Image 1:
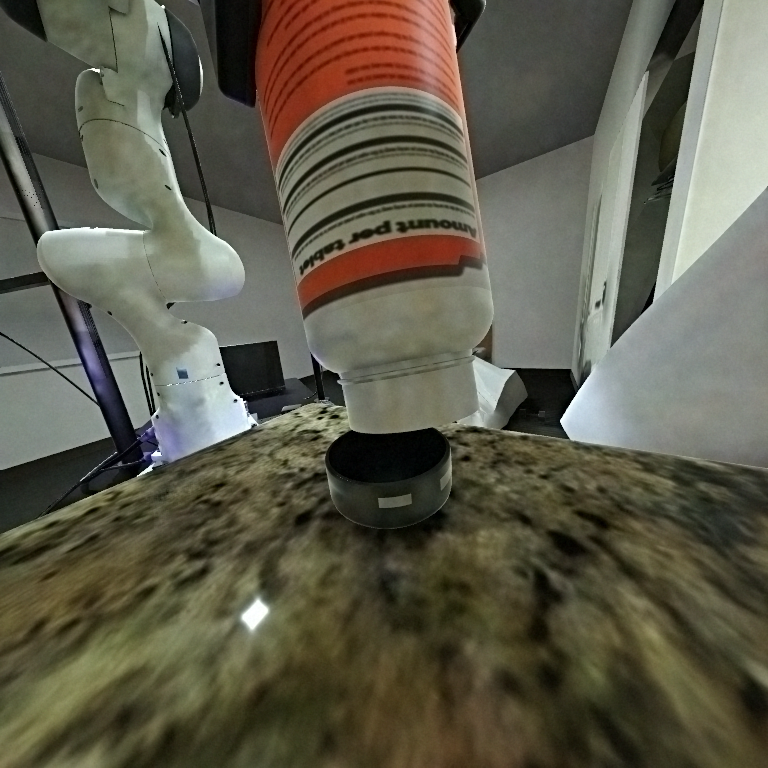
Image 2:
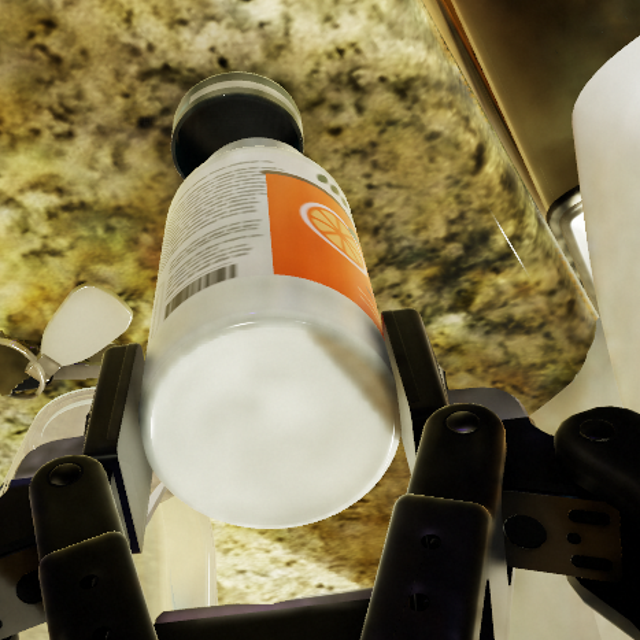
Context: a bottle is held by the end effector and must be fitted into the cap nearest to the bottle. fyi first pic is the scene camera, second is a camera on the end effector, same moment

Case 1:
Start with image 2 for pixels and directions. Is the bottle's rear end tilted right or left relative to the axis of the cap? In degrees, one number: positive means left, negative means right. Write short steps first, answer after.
Leading end at (257, 196)
50 mm back along its center line: (262, 284)
If it were straight, that would be at (259, 318)
The difference has a component of 2.3 px right
At about 4.1 px/mm, that's 2.3 / 4.1 = 0.6 mm
Its rear end leans asin(0.6 / 50) = 1° that way, so its leading end points left
=> -1
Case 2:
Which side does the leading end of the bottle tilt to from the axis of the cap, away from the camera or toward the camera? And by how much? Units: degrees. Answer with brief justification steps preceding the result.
If it were straight, the bottle would be seen about 37° from end-on
It's seen about 25° from end-on
Its rear end leans 37 - 25 = 12° toward the camera, so its leading end points away from the camera
=> Away, 12°
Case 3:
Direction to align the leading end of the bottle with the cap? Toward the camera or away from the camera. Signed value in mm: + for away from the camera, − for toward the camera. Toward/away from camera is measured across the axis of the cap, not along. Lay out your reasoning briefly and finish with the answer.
Image 2: leading end at (257, 196), cap at (237, 150)
Image 1: leading end at (412, 413), cap at (386, 445)
Let g be the gap along the axis, d the offset away from image 2's camera, and s the offset to the right in image 2
s ≈ 5.8 mm
In image 2 it looks 13.2 mm out along the axis: 0.56 g + 0.83 d - 0.02 s = 13.2
In image 1 it looks 8.2 mm out along the axis: 0.88 g - 0.44 d + 0.19 s = 8.2
Solving: g = 12.0 mm, d = 7.9 mm
=> -7.9
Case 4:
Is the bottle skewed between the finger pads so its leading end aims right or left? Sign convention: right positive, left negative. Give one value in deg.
0
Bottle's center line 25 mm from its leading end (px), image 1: (397, 328)
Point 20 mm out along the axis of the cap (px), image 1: (380, 386)
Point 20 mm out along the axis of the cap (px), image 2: (236, 190)
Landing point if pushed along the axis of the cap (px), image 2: (256, 172)
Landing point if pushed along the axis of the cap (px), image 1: (415, 450)
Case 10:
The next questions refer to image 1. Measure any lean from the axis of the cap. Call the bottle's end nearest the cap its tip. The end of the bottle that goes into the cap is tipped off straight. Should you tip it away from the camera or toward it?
away
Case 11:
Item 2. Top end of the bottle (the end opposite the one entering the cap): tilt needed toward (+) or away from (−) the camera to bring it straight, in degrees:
11°
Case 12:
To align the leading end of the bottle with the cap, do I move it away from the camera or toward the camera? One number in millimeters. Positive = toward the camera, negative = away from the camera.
-4.4
